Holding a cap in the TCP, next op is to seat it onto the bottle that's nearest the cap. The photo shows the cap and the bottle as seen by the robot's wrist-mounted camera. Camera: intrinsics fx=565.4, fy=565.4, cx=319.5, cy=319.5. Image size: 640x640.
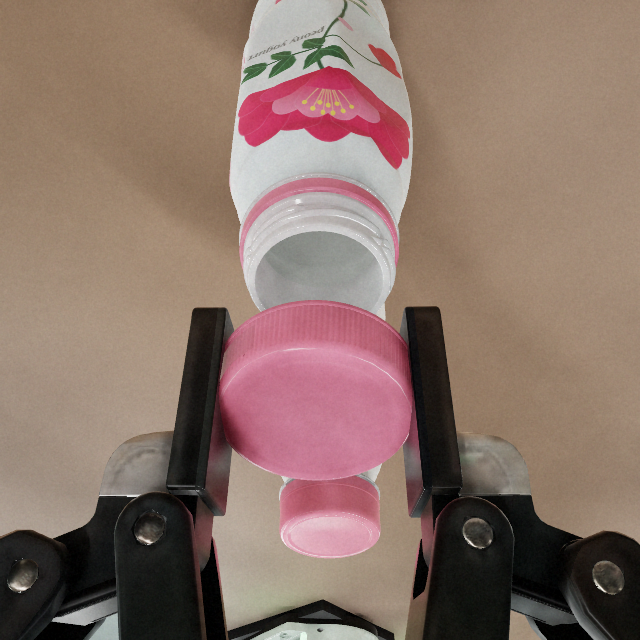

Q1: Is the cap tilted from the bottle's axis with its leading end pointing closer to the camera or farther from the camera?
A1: Farther
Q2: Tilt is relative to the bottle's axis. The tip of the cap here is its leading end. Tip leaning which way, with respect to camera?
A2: Away from the camera.
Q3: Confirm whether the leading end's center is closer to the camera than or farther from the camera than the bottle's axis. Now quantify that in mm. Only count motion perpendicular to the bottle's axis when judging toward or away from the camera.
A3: Farther, 3.5 mm
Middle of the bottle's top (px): (319, 285)
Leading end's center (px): (316, 378)
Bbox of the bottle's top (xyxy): [246, 223, 391, 337]
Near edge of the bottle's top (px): (319, 223)
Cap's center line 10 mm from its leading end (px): (315, 414)
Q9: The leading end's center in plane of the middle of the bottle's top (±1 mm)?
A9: No
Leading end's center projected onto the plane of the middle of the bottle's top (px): (317, 296)
